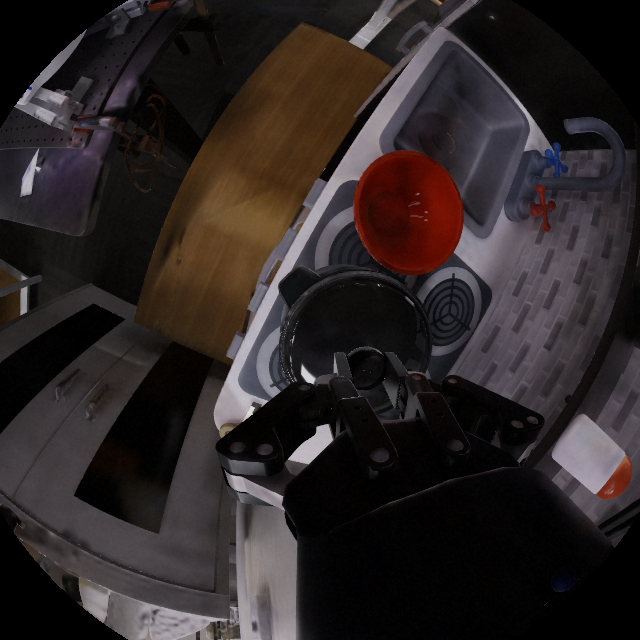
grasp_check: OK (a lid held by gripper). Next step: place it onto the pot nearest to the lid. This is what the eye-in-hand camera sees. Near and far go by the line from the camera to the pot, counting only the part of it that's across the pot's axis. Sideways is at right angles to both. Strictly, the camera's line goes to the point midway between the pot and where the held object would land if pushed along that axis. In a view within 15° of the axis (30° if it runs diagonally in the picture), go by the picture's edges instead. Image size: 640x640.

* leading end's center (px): (358, 350)
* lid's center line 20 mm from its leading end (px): (362, 361)
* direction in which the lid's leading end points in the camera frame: [0.00, -0.26, 0.97]
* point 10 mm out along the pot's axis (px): (355, 346)
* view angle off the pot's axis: 30.4 deg
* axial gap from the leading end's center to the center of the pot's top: 18.9 mm
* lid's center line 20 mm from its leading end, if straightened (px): (367, 363)
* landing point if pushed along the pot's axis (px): (351, 340)

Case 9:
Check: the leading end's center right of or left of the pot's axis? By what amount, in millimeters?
0.2 mm left

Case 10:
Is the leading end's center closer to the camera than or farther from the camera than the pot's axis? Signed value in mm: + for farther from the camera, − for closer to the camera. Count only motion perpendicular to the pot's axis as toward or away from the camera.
-1.3

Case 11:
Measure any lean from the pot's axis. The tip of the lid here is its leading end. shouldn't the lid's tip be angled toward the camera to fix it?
yes

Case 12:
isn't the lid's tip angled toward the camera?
no
